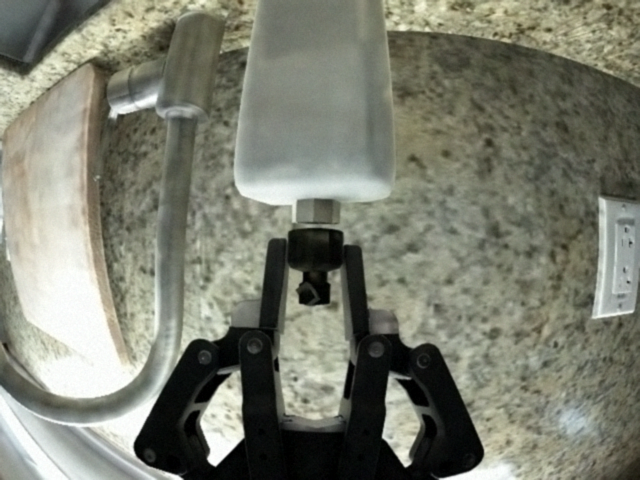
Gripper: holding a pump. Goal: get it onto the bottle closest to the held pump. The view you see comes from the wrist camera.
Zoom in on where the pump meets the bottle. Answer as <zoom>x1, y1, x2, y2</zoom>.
<zoom>240, 190, 390, 340</zoom>
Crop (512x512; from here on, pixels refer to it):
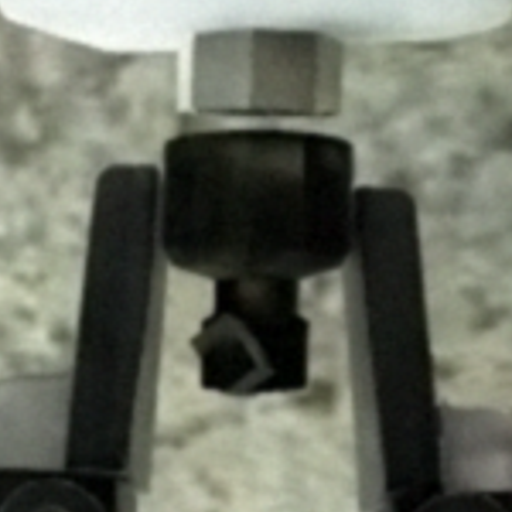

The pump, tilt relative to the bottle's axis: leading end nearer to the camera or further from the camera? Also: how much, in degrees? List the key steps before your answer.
If it were straight, the pump would be seen about 89° from end-on
It's seen about 83° from end-on
Its back end leans 89 - 83 = 6° nearer to the camera, so its leading end points further from the camera
So: 6° further

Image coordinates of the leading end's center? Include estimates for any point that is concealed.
[259, 143]

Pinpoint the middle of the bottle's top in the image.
[258, 113]

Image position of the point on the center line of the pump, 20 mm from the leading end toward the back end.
[255, 306]

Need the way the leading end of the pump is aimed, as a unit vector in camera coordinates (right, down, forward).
[0.03, -1.00, 0.10]

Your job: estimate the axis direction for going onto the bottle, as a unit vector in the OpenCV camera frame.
[0.03, -1.00, -0.02]

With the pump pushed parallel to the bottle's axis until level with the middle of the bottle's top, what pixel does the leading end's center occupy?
[260, 114]

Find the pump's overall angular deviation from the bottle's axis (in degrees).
7
